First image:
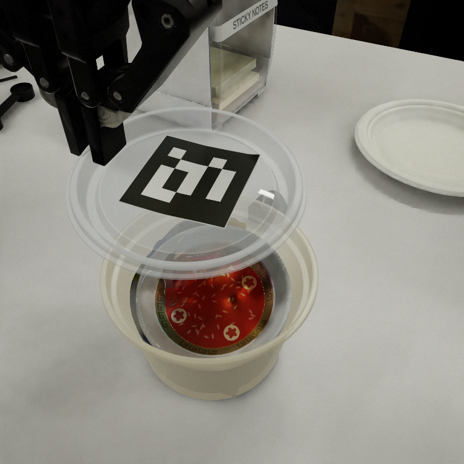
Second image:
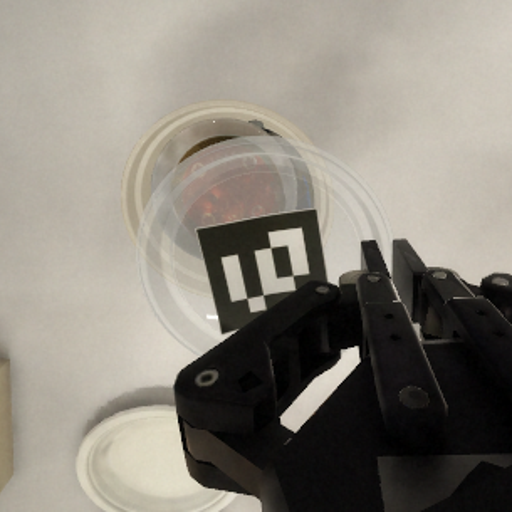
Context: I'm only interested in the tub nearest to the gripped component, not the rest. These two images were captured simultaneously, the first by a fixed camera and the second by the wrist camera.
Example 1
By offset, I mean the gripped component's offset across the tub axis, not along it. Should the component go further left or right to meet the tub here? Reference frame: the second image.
left

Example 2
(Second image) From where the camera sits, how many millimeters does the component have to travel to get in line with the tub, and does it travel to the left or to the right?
26 mm, to the left

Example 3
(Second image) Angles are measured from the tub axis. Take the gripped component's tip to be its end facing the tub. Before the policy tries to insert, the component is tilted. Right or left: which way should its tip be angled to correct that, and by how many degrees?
Left, 4 degrees

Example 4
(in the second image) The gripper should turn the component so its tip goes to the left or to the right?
So the tip goes to the left.

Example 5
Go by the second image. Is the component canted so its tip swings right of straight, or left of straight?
Right

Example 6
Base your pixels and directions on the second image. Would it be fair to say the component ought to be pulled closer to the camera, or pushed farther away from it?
pulled

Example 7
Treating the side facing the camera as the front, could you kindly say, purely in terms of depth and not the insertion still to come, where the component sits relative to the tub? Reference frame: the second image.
Behind it

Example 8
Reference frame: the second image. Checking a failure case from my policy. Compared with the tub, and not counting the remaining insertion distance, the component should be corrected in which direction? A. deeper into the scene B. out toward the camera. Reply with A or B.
B
